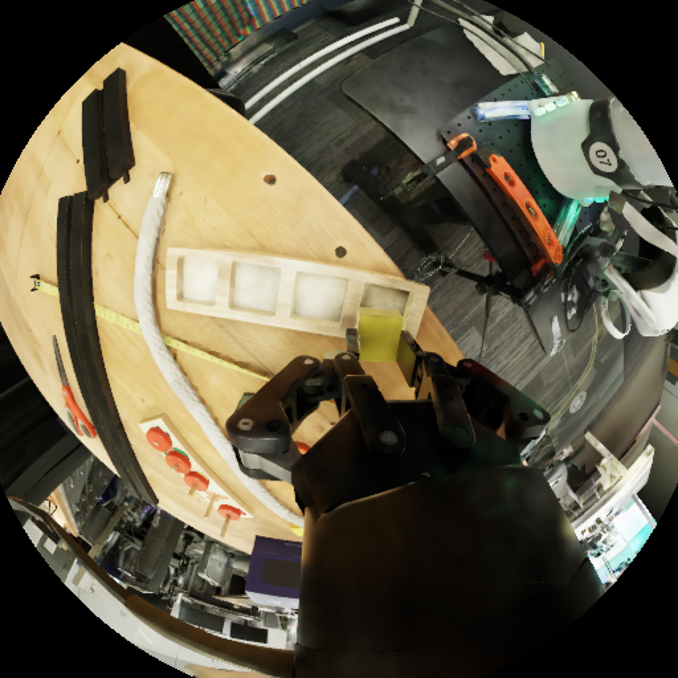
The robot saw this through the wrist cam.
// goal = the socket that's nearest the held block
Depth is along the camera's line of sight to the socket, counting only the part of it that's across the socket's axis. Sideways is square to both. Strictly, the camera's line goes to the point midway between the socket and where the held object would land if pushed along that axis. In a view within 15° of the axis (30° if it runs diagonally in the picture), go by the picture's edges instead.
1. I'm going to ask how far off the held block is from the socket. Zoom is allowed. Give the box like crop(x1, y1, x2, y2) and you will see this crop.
crop(290, 240, 430, 380)
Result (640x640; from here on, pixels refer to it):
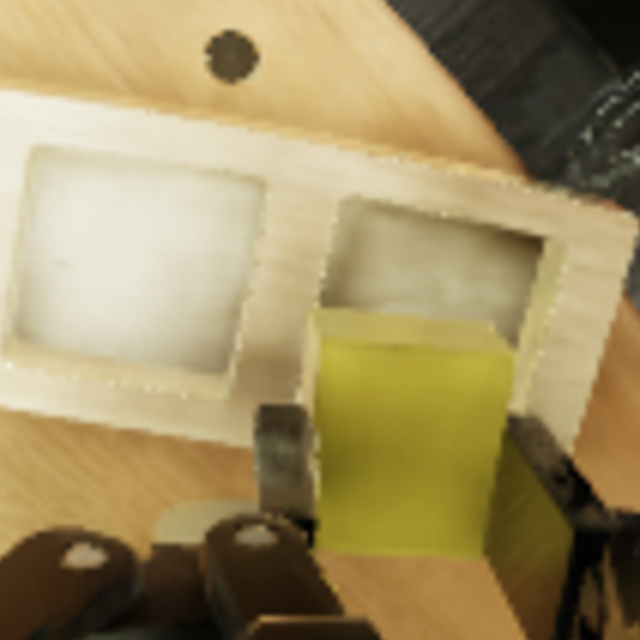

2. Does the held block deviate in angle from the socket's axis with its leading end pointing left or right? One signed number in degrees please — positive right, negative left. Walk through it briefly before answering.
Leading end at (388, 414)
10 mm back along its center line: (399, 438)
If it were straight, that would be at (399, 438)
The difference has a component of 0.9 px right
At about 6.84 px/mm, that's 0.9 / 6.84 = 0.1 mm
Its back end leans asin(0.1 / 10) = 1° that way, so its leading end points left
=> -1

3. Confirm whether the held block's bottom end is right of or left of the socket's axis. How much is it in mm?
12.7 mm left

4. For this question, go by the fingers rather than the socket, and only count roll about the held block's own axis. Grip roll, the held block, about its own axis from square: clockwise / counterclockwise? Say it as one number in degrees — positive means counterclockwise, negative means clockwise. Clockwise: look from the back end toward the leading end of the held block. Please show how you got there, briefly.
Across its leading end, its midline runs from (298, 408) to (476, 420)
Square in the fingers, that would run from (297, 412) to (476, 417)
So it's rolled about 2° clockwise
=> -2

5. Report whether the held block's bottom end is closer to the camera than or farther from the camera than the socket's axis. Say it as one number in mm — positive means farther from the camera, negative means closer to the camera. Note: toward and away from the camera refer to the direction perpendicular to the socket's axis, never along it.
2.7

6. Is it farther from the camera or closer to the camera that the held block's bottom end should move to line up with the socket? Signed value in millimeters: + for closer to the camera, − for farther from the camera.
2.7

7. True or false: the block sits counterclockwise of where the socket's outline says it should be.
True.

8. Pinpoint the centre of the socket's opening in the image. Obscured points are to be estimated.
(430, 327)

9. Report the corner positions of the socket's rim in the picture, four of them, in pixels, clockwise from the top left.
(342, 191), (569, 242), (509, 452), (292, 412)

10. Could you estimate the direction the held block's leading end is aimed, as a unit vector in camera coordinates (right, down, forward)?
[-0.03, -0.37, 0.93]

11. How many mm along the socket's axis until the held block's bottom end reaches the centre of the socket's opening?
Unclear from this far: roughly 6 to 26 mm. A closer look would help.

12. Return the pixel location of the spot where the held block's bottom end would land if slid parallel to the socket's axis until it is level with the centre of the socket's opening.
(371, 376)
